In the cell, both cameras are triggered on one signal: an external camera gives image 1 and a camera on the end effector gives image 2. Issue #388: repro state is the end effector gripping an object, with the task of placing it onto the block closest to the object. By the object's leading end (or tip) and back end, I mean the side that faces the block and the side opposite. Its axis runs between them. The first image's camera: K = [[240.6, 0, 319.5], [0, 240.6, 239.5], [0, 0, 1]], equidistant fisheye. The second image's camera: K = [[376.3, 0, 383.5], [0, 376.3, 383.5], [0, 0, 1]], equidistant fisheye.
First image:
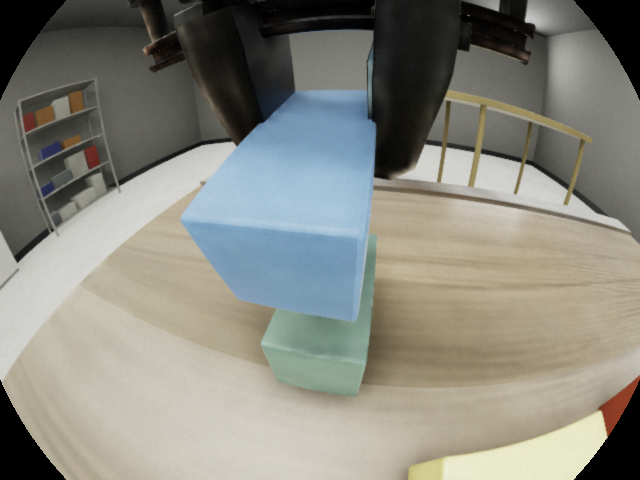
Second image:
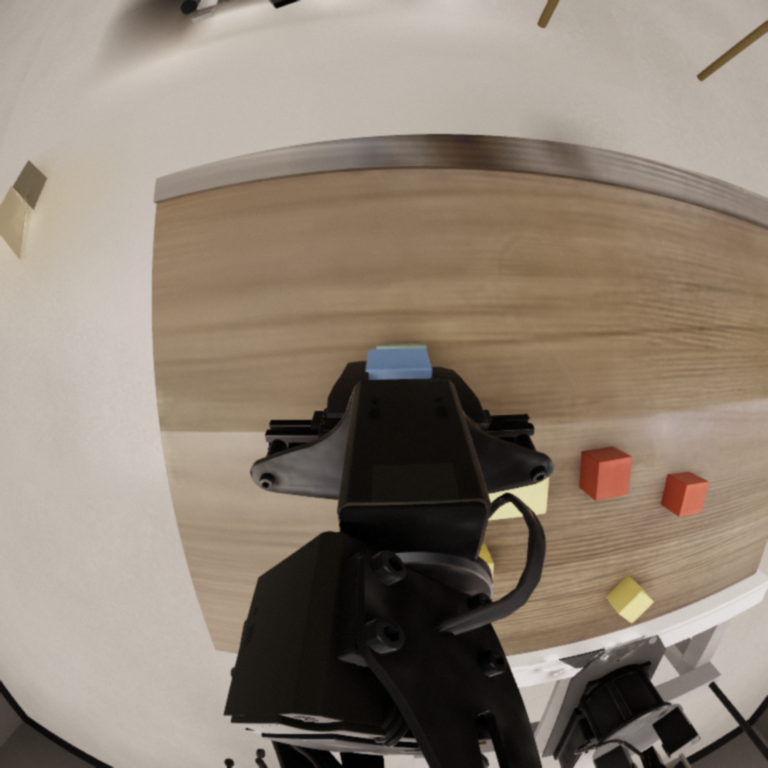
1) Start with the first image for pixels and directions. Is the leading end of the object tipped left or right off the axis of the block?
right
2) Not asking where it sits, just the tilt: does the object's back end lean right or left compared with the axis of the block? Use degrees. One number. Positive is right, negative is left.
-3
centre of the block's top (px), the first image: x=332, y=277
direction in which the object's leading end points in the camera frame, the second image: [0.01, -0.40, 0.92]
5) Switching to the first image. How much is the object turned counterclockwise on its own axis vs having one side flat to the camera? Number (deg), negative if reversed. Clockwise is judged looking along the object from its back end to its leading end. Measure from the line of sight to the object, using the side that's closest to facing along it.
-17
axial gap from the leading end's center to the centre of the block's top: 0.0238 m
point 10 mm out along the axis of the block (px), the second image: x=403, y=400
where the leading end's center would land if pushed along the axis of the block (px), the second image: x=397, y=397
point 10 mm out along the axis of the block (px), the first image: x=332, y=254
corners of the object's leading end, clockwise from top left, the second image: x=367, y=348, x=426, y=347, x=423, y=453, x=372, y=454
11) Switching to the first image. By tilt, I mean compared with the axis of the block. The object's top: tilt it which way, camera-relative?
Away from the camera.
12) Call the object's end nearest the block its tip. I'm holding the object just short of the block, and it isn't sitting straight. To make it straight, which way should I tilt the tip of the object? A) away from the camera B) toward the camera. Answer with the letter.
B
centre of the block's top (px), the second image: x=402, y=398
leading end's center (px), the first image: x=321, y=214
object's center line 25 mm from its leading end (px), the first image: x=312, y=136
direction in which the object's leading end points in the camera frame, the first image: [0.09, 0.63, 0.77]
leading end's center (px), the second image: x=397, y=404
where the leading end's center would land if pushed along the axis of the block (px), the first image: x=323, y=275
